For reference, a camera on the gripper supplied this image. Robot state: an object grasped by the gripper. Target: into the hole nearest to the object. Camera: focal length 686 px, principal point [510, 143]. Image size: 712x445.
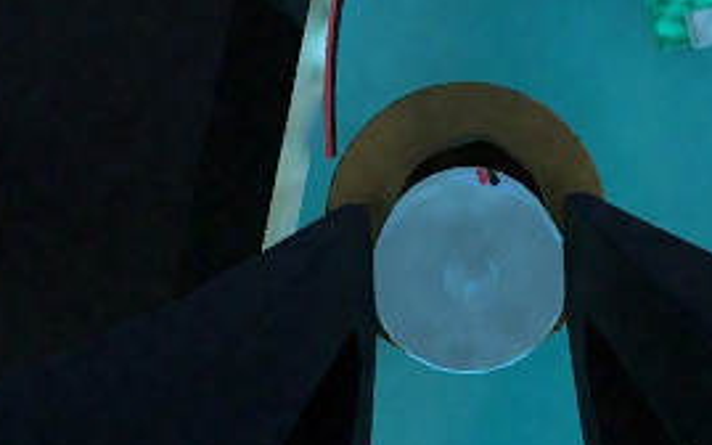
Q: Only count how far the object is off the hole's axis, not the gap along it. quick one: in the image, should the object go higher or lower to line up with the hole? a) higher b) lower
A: a
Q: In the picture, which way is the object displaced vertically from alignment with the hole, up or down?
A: Down
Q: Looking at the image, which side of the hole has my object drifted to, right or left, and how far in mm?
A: Right, 0.7 mm
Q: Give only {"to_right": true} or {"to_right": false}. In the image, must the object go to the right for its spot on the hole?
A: {"to_right": false}
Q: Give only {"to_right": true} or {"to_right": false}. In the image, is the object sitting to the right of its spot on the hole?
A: {"to_right": true}
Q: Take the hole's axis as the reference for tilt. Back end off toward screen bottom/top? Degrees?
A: Toward screen bottom, 10°
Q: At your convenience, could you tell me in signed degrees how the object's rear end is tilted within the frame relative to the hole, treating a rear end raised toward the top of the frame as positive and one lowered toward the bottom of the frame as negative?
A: -10°
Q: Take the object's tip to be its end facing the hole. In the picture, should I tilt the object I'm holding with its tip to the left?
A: No
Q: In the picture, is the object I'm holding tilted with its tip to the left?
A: Yes
